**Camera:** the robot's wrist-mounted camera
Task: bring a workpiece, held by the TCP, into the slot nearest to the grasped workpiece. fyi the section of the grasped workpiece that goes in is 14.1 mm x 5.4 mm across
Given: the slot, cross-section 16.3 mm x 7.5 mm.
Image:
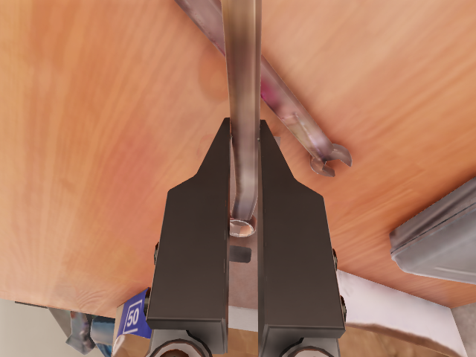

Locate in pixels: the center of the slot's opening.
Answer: (232, 253)

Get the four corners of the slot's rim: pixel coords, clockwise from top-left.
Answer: (216, 243), (252, 247), (250, 263), (212, 259)

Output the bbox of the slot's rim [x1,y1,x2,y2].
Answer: [212, 243, 252, 263]

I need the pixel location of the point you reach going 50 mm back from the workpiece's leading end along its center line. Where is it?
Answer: (234, 150)

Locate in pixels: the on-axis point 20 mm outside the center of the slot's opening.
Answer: (230, 230)

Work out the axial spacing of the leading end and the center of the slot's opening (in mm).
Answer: 11 mm

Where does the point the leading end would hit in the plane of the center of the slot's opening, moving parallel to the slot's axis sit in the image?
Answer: (239, 244)

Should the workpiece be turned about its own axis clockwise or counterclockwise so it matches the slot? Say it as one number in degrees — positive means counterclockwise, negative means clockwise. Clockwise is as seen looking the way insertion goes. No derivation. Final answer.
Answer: 0

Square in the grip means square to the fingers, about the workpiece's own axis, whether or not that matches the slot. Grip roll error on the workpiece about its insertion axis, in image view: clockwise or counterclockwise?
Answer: clockwise

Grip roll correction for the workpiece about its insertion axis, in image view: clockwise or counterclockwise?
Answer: counterclockwise

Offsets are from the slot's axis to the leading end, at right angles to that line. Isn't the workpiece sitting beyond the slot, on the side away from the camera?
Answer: Yes

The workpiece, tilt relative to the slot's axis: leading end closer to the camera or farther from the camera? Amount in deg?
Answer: 0 deg

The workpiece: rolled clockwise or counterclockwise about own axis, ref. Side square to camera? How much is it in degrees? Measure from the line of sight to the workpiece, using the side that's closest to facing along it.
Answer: Clockwise, 11 deg
